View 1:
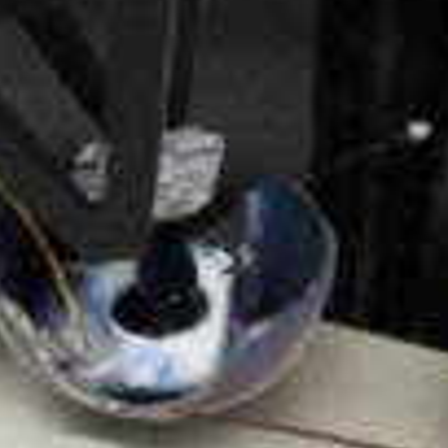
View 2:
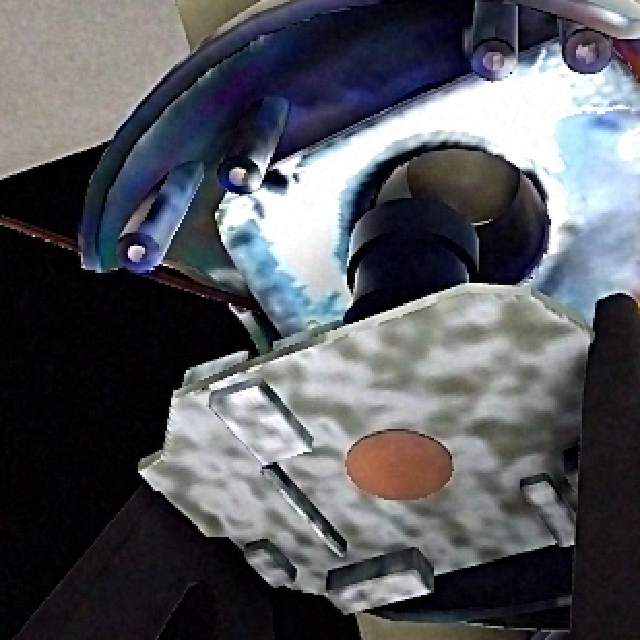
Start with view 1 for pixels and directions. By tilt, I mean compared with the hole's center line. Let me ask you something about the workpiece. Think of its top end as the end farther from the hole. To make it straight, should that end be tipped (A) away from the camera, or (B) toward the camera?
B
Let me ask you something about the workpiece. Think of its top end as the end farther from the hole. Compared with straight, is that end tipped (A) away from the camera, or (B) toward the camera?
A
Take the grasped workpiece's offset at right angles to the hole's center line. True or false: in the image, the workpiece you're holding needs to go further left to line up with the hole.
True
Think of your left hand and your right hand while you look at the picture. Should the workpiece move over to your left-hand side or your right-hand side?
It should move over to the left-hand side.
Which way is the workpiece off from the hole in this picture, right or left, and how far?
Right, 4.1 mm
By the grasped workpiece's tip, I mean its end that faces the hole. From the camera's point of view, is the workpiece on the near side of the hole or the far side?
The far side.
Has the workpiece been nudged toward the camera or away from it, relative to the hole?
Away from it
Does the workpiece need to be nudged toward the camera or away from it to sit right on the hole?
Toward it
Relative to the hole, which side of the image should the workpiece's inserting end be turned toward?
Left
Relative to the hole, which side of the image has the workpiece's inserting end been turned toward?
Right
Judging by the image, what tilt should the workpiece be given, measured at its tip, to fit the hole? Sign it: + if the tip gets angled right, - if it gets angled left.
-8.7°
